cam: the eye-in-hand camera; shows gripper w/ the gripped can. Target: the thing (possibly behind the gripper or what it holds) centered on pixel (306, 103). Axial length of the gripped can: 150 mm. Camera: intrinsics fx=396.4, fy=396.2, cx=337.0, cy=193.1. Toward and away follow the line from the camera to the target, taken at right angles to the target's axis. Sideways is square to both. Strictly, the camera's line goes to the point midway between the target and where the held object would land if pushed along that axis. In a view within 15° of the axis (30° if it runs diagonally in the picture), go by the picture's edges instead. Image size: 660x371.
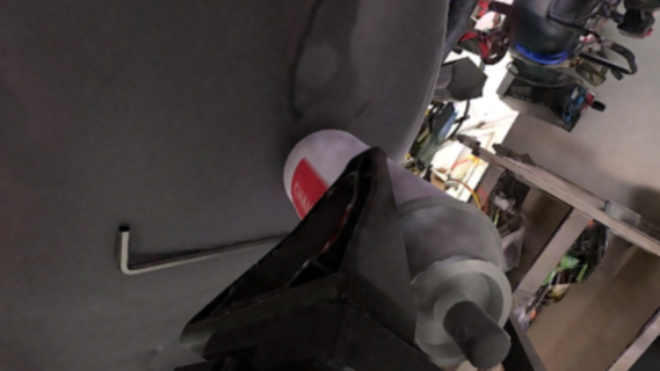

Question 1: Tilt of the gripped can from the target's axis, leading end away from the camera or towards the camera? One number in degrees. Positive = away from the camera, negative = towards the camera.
+27

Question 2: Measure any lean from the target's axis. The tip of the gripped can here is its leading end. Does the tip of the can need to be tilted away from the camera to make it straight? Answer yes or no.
no

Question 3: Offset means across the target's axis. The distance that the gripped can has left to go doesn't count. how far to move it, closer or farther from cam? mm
closer, 28.7 mm

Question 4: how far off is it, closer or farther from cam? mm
farther, 28.7 mm

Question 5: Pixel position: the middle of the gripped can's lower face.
[328, 174]

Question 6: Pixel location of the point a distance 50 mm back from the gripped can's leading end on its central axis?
[355, 203]

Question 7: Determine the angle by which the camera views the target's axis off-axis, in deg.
40 degrees

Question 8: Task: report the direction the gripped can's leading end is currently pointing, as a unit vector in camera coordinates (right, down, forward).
[-0.27, -0.31, 0.91]

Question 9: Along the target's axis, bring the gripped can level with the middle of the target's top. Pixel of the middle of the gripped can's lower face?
[310, 158]

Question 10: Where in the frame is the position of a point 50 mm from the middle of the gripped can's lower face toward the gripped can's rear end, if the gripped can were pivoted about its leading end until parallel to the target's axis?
[386, 224]

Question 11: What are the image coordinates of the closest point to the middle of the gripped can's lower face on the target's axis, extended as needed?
[326, 117]
